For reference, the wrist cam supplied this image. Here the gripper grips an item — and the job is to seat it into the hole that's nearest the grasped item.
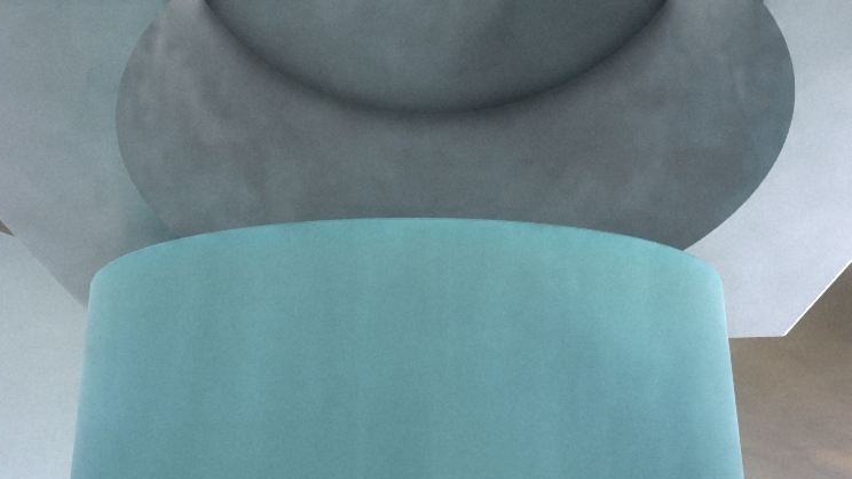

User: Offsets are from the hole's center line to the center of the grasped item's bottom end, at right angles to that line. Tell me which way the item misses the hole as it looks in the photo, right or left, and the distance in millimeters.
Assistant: Left, 5 millimeters
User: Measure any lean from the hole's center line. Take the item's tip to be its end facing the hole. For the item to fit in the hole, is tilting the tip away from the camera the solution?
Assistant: Yes
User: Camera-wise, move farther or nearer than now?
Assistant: Nearer
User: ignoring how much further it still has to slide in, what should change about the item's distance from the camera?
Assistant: make it closer
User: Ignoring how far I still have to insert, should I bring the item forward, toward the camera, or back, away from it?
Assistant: I should bring it forward.
